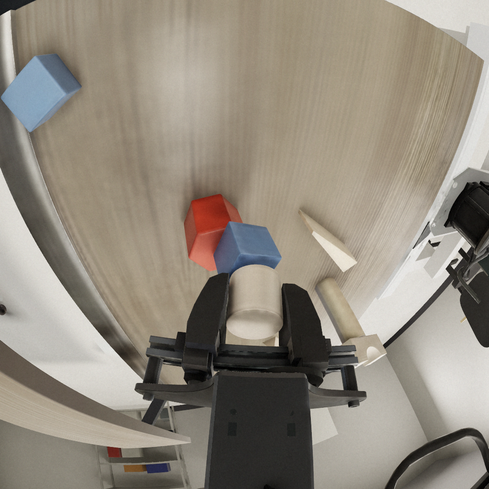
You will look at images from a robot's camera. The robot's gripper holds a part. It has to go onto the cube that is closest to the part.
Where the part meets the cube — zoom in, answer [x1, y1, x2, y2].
[200, 220, 330, 350]
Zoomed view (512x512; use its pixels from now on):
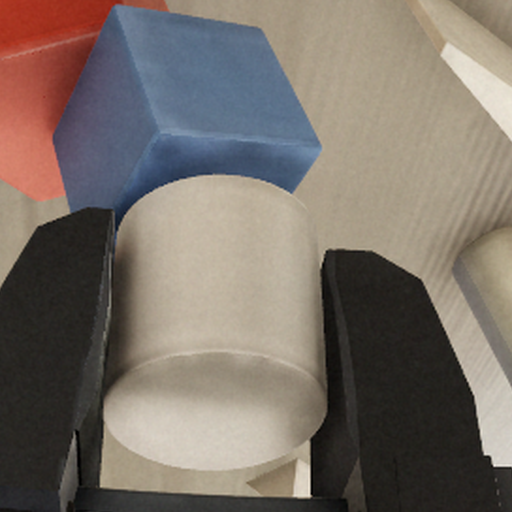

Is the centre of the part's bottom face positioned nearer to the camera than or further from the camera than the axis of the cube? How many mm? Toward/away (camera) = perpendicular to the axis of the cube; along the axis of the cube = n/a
nearer, 0.2 mm

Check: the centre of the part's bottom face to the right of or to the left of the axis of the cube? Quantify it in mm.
right, 0.3 mm

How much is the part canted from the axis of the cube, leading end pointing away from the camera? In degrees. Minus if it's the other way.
8

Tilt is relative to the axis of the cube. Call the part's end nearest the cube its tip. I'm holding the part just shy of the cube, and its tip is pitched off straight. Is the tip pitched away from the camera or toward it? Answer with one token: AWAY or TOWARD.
AWAY

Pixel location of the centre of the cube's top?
[203, 212]

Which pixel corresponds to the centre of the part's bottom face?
[217, 244]

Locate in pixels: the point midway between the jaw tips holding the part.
[215, 275]

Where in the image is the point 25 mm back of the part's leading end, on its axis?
[216, 389]

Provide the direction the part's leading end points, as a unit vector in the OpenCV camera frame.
[0.03, -0.65, 0.76]

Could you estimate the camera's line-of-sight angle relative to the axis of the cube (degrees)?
53 deg

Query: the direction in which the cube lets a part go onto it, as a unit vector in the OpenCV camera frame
[-0.26, -0.68, 0.69]

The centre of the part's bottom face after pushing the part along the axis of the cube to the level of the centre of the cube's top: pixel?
[204, 210]
